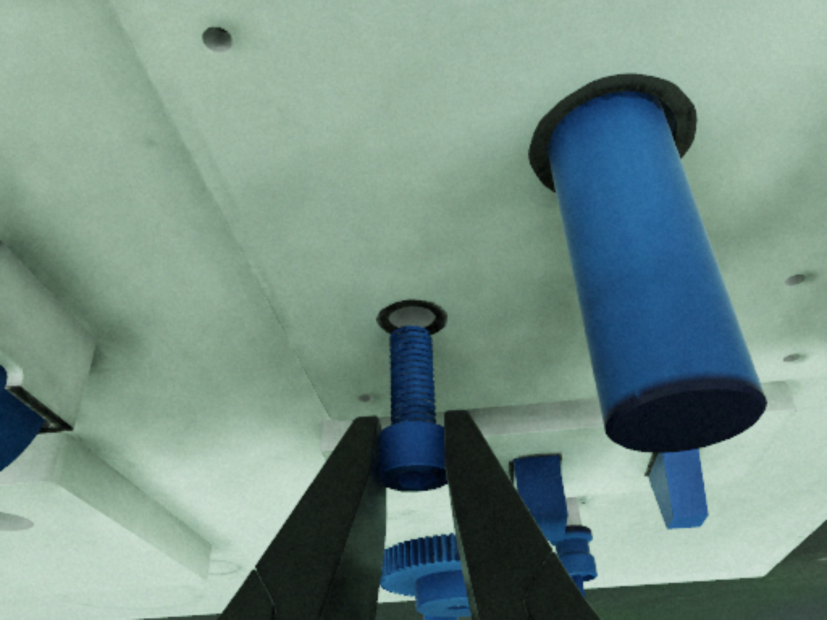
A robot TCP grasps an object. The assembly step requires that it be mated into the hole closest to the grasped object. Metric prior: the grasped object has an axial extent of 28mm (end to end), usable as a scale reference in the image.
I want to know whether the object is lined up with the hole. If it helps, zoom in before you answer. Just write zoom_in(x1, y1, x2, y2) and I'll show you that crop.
zoom_in(300, 310, 520, 530)
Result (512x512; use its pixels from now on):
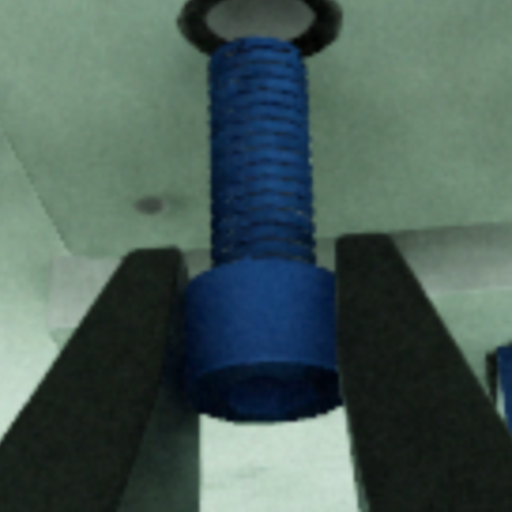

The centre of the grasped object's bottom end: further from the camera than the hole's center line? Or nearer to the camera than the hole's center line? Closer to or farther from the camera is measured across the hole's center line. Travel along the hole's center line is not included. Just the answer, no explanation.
Further

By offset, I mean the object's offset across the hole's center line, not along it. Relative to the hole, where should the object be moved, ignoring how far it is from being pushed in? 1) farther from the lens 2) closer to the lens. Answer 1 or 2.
2

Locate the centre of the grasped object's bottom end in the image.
[257, 63]

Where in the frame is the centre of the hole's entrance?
[260, 23]

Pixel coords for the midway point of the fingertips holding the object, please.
[281, 262]

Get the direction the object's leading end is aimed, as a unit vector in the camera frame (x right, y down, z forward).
[-0.03, -0.82, 0.57]

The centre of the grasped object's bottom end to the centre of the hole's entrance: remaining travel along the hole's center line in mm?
1.2 mm

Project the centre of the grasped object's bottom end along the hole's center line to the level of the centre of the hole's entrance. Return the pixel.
[256, 50]

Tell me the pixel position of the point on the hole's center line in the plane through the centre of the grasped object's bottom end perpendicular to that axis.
[260, 36]

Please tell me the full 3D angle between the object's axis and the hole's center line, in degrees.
0.3°
